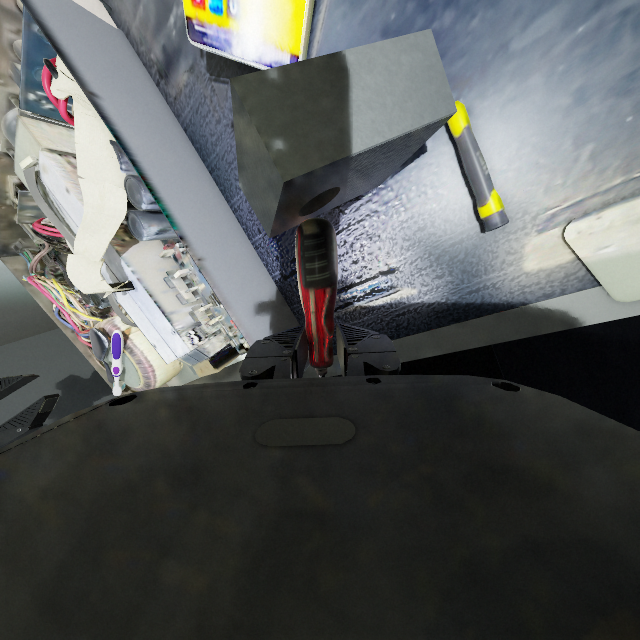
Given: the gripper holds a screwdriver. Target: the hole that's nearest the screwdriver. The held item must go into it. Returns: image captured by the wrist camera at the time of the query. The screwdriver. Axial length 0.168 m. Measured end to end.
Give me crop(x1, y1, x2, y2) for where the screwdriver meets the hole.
crop(290, 130, 500, 340)
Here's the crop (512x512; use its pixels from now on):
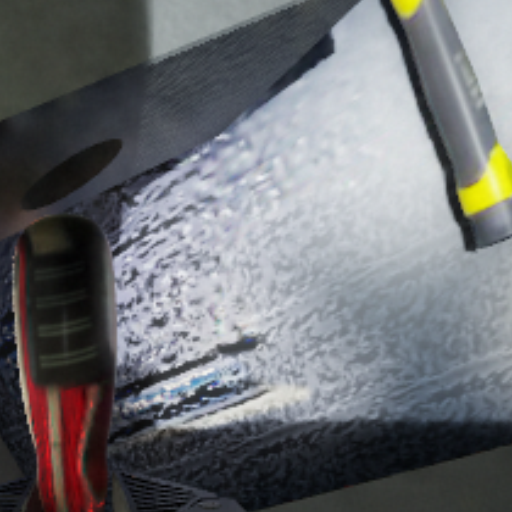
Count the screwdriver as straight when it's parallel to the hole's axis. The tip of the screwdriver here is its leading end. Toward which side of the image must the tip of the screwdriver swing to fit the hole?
Left
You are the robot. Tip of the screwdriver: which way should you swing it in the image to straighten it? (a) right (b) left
b
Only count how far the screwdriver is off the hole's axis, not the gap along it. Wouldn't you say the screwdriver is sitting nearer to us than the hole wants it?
No
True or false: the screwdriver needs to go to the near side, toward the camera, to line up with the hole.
True
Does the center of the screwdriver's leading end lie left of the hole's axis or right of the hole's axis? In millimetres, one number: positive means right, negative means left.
-7.2
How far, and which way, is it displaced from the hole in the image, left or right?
7.2 mm left
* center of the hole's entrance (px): [70, 177]
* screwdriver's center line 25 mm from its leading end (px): [65, 301]
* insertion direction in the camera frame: [-0.48, -0.85, -0.21]
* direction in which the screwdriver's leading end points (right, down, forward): [-0.05, -0.98, -0.21]
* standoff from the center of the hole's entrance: 5.6 mm
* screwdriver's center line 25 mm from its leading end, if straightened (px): [100, 291]
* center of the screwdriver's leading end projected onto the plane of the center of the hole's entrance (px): [52, 197]
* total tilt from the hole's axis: 26 degrees
